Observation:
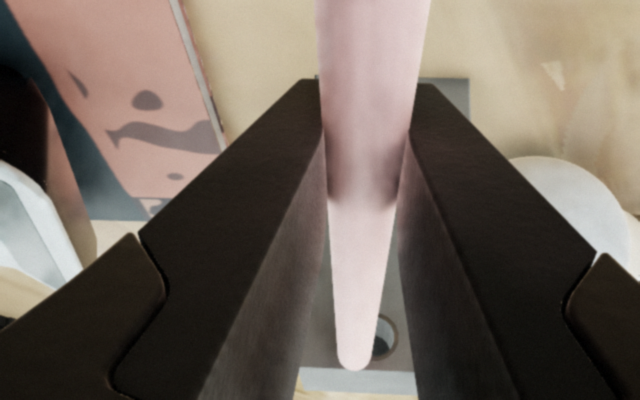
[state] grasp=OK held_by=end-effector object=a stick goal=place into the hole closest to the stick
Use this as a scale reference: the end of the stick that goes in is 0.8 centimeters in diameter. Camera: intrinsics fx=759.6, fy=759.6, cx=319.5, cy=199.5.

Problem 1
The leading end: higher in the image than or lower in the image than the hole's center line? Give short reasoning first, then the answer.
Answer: Leading end at (354, 355), hole at (374, 336)
Gap along the axis ≈ 1.9 mm
Pushed straight in, it lands at (354, 357)
Its miss has a component of 20.3 px down in the image
Scale that way ≈ 4.1 px/mm
Offset = 20.3 / 4.1 = 5.0 mm
Answer: lower

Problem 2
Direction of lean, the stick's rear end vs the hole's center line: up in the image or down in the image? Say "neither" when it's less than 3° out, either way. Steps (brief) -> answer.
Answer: Leading end at (354, 355)
50 mm back along its center line: (357, 300)
If it were straight, that would be at (356, 299)
The difference has a component of 0.7 px down in the image
At about 5.44 px/mm, that's 0.7 / 5.44 = 0.1 mm
Its rear end leans asin(0.1 / 50) = 0° that way
Answer: neither

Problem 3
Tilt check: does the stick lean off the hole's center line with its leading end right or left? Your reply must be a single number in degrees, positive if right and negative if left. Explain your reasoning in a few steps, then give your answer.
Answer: Leading end at (354, 355)
50 mm back along its center line: (357, 300)
If it were straight, that would be at (356, 299)
The difference has a component of 1.0 px right
At about 5.6 px/mm, that's 1.0 / 5.6 = 0.2 mm
Its rear end leans asin(0.2 / 50) = 0° that way
Answer: 0

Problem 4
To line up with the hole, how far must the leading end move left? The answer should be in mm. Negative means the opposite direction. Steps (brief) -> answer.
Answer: Leading end at (354, 355), hole at (374, 336)
Gap along the axis ≈ 1.9 mm
Pushed straight in, it lands at (354, 357)
Its miss has a component of 20.3 px left
Scale that way ≈ 4.12 px/mm
Offset = 20.3 / 4.12 = 4.9 mm
Answer: -4.9

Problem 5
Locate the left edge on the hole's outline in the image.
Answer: (354, 336)

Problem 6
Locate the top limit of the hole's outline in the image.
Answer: (373, 316)

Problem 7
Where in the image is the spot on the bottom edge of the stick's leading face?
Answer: (354, 372)

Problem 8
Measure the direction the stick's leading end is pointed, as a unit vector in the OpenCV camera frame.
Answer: [0.03, 0.39, 0.92]
